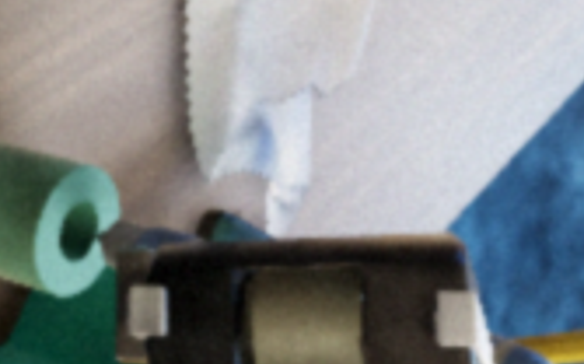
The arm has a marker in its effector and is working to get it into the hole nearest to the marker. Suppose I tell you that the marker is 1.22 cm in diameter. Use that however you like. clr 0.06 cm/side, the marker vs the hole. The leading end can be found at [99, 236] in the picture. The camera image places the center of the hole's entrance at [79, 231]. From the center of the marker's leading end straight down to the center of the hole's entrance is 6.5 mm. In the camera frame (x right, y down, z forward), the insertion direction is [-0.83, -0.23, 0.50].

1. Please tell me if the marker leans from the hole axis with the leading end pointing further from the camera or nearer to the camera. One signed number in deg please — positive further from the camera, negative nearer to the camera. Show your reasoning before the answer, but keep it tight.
If it were straight, the marker would be seen about 55° from end-on
It's seen about 45° from end-on
Its rear end leans 55 - 45 = 10° nearer to the camera, so its leading end points further from the camera
=> 10
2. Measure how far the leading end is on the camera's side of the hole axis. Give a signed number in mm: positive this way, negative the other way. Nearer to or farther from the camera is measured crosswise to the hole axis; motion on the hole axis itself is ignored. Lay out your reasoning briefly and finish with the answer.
Leading end at [99, 236], hole at [79, 231]
Gap along the axis ≈ 6.5 mm
Pushed straight in, it lands at [75, 229]
Its miss has a component of 4.4 px nearer to the camera
Scale that way ≈ 2.74 px/mm
Offset = 4.4 / 2.74 = 1.6 mm
=> 1.6
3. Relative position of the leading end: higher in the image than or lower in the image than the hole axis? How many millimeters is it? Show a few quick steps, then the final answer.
Leading end at [99, 236], hole at [79, 231]
Gap along the axis ≈ 6.5 mm
Pushed straight in, it lands at [75, 229]
Its miss has a component of 1.2 px toward the top of the picture
Scale that way ≈ 4.67 px/mm
Offset = 1.2 / 4.67 = 0.3 mm
=> Higher, 0.3 mm
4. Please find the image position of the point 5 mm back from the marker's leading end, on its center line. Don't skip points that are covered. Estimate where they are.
[115, 242]
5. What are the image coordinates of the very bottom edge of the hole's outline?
[70, 261]
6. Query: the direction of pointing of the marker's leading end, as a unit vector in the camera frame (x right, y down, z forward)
[-0.72, -0.22, 0.66]
